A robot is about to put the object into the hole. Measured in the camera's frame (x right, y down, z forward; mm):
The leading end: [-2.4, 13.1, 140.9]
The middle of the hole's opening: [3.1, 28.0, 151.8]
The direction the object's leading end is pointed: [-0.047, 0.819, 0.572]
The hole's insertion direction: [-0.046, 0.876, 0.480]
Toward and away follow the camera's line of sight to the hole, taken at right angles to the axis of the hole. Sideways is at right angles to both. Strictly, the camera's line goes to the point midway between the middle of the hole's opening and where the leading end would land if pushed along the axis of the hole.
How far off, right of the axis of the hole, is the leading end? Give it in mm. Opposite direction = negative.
-6.2

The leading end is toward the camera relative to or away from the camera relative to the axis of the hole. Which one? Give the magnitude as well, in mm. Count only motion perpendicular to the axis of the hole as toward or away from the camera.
Toward, 2.6 mm

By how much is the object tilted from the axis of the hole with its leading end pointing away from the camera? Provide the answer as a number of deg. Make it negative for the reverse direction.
6.2
